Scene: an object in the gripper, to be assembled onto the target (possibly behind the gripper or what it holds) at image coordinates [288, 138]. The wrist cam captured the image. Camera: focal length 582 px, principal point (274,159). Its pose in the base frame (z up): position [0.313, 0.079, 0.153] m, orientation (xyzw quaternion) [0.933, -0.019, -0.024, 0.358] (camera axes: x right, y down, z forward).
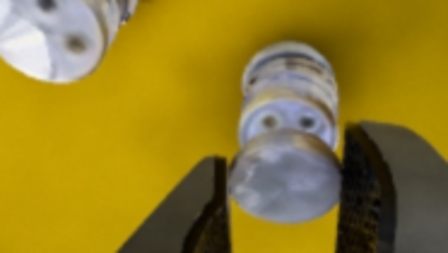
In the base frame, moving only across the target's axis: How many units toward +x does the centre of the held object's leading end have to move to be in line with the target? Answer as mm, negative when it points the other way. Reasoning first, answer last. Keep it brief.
Move to the right ≈ 0.1 mm, along [1.00, -0.06, 0.00]
Move away from the viewer ≈ 5.8 mm, along [-0.06, -1.00, 0.00]
x: 0.1 × 1.0 + 5.8 × -0.06 = -0.2 mm
Answer: -0.2
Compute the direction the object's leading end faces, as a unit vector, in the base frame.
[0.02, 0.03, -1.00]
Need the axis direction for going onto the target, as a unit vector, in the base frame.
[0.00, 0.00, -1.00]
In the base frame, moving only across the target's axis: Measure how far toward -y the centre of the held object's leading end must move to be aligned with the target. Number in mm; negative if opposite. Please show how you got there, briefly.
Move to the right ≈ 0.1 mm, along [1.00, -0.06, 0.00]
Move away from the viewer ≈ 5.8 mm, along [-0.06, -1.00, 0.00]
y: 0.1 × -0.06 + 5.8 × -1.0 = -5.8 mm
Answer: 5.8
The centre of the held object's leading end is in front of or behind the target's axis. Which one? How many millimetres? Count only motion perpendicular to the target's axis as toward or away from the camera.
5.8 mm in front
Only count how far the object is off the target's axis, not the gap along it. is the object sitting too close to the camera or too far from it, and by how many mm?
too close to the camera, 5.8 mm
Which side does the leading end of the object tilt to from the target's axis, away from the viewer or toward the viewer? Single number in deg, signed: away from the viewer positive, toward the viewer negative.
-2
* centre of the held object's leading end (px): (286,166)
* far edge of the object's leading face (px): (286,201)
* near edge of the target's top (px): (289,97)
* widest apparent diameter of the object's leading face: 102 px
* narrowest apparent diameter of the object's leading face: 73 px
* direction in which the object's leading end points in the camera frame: [0.05, -0.69, 0.72]
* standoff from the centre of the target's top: 16.8 mm
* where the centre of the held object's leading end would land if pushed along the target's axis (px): (288,120)
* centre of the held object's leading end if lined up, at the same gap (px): (287,185)
